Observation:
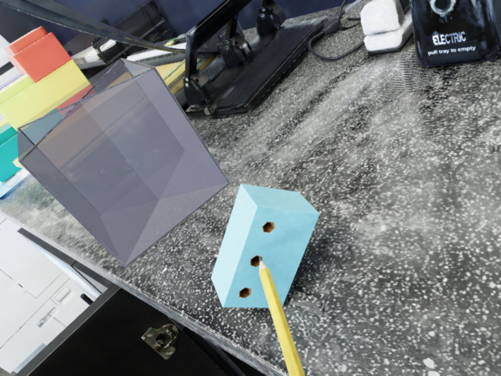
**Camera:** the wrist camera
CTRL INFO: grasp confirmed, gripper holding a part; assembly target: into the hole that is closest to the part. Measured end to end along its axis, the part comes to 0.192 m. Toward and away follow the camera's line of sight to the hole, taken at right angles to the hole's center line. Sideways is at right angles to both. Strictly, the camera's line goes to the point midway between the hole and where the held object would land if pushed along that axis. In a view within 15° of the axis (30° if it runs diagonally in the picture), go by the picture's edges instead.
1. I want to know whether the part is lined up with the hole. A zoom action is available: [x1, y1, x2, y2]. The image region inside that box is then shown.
[200, 200, 300, 300]
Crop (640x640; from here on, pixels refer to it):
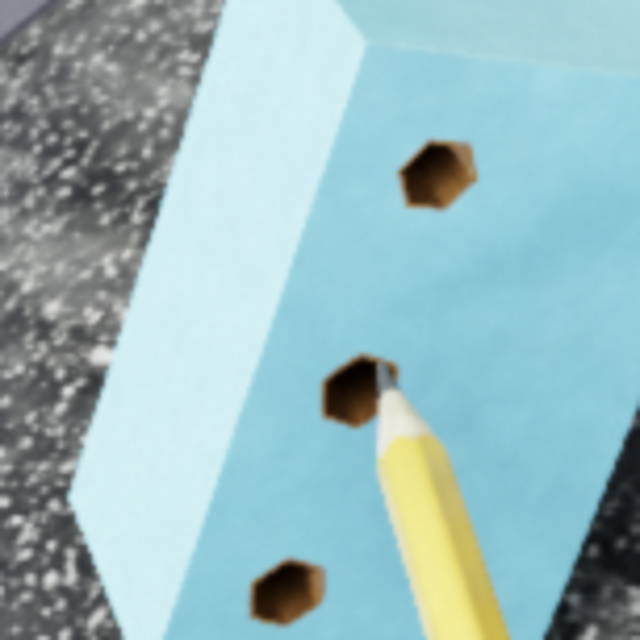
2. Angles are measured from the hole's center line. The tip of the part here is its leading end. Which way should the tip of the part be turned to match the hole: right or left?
Left
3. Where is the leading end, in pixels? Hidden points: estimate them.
(380, 363)
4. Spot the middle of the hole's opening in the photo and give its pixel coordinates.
(360, 391)
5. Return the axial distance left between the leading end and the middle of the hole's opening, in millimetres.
7
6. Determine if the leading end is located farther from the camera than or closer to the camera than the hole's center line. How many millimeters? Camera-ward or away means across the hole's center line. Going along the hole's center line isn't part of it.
8 mm closer
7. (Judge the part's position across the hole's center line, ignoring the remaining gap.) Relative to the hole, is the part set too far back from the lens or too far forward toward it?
Too far forward toward the lens, 8 mm.
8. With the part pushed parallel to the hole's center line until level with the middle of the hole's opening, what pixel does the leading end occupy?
(359, 328)
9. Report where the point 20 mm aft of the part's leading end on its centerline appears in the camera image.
(422, 495)
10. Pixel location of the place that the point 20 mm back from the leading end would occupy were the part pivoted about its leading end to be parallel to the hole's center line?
(452, 481)
